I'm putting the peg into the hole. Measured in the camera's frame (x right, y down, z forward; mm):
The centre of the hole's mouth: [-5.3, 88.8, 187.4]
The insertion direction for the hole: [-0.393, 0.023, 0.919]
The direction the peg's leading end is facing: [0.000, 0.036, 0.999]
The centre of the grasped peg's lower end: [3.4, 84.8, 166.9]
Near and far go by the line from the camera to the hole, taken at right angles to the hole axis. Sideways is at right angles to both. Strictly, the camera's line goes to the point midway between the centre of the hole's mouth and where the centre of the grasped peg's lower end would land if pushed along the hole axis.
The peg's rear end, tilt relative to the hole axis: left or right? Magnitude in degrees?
left, 17°
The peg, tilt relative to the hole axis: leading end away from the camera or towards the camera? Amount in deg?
away, 16°
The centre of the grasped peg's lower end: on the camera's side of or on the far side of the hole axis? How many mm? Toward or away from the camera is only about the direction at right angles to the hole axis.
camera's side, 3 mm
